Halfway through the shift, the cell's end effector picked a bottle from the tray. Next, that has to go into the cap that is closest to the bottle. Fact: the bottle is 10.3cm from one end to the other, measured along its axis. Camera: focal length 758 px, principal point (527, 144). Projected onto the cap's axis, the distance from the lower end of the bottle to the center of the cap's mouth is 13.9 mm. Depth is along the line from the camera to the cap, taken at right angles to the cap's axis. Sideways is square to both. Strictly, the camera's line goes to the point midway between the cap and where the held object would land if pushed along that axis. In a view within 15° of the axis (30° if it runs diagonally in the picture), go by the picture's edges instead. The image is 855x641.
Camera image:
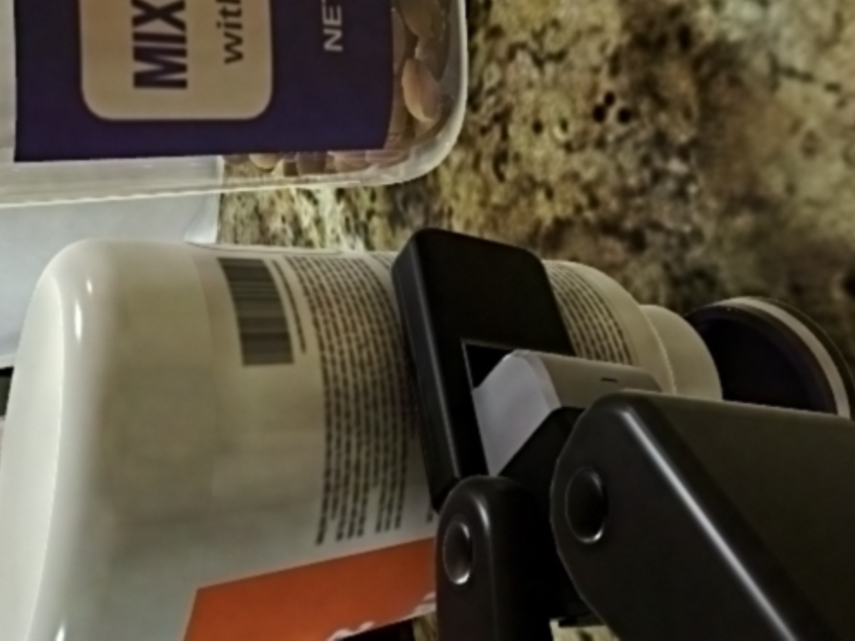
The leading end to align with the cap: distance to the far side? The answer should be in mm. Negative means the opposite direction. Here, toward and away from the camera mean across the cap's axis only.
-6.1
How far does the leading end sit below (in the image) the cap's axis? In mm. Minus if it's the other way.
-7.8
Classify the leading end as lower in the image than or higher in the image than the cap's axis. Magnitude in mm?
Higher, 7.8 mm
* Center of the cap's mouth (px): (731, 407)
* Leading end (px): (649, 395)
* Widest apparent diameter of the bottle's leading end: 188 px
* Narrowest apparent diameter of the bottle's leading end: 133 px
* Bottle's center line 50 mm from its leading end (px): (431, 418)
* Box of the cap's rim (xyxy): [661, 318, 815, 499]
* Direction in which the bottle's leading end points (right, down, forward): [0.77, 0.13, 0.62]
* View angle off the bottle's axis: 42.3°
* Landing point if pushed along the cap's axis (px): (692, 378)
